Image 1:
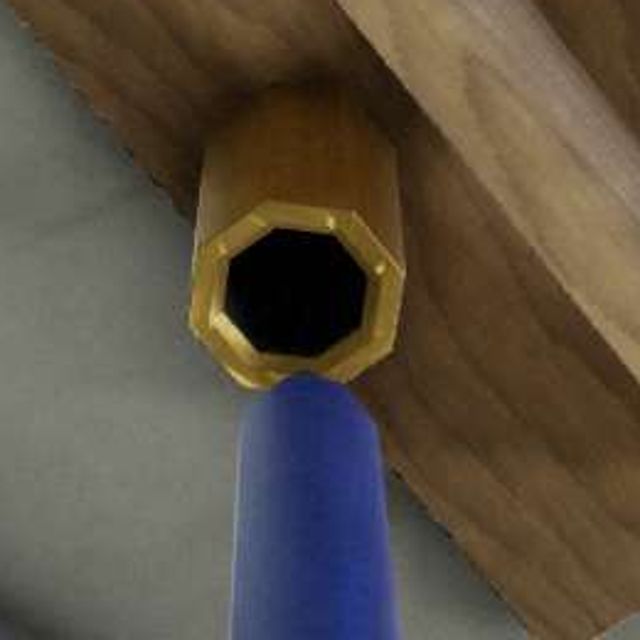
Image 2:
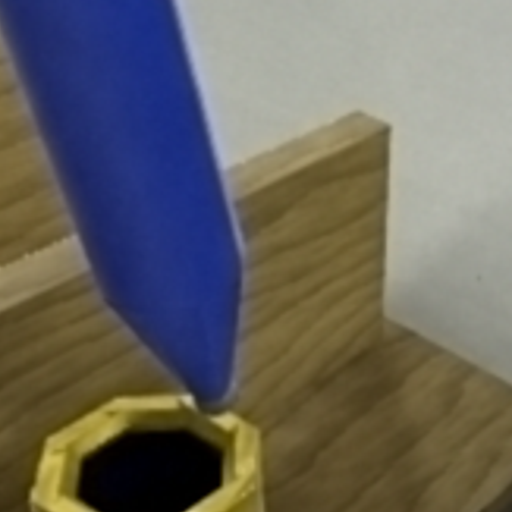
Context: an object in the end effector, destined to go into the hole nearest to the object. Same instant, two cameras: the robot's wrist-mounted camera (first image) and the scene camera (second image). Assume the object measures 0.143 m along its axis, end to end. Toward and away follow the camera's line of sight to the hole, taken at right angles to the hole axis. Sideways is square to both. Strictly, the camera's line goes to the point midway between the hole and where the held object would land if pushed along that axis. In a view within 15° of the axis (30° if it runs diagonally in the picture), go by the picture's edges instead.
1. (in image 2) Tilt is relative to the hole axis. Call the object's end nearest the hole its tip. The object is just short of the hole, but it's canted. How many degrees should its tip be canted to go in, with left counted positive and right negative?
+10°

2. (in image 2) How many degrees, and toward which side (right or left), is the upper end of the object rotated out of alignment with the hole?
10° to the left

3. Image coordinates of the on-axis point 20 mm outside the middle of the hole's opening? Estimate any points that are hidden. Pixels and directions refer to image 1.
[295, 413]

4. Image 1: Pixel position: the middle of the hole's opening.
[295, 299]

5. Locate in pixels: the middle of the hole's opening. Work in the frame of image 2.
[150, 462]

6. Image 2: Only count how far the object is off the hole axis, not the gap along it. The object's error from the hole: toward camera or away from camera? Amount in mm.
Away from camera, 0.9 mm.

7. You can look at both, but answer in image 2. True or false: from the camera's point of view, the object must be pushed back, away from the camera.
False

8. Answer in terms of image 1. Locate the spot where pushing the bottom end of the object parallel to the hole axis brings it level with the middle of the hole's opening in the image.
[304, 363]

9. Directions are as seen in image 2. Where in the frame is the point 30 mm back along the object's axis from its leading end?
[116, 93]

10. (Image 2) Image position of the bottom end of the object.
[220, 411]

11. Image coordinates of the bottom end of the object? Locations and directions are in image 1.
[304, 385]

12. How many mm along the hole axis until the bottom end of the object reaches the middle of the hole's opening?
4.1 mm

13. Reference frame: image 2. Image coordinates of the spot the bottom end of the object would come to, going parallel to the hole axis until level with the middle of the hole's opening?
[222, 446]
